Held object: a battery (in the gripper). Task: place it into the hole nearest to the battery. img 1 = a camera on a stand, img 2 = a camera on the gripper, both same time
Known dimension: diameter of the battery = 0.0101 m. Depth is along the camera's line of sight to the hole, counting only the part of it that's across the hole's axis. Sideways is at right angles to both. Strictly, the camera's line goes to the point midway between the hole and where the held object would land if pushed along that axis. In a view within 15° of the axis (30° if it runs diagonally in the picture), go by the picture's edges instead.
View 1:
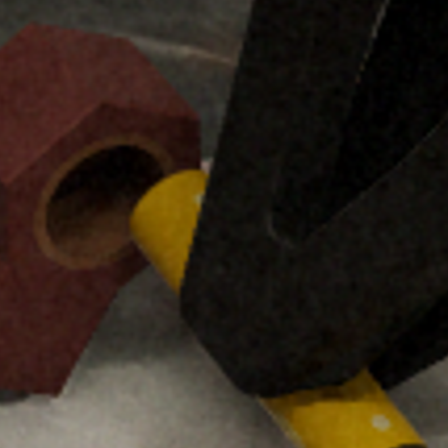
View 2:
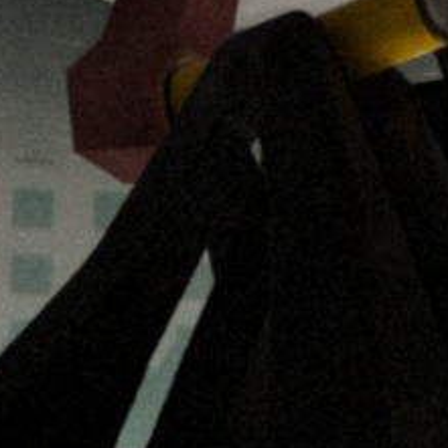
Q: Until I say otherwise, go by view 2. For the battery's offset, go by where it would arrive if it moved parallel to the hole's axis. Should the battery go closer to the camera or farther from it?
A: Farther
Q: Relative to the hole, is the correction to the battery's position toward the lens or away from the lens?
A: Away from the lens
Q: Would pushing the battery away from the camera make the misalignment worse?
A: No
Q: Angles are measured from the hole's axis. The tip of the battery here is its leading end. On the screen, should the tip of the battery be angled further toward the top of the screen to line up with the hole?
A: Yes
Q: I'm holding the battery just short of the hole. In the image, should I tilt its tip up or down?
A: Up
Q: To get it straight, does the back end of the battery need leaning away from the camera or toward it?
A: Away from the camera
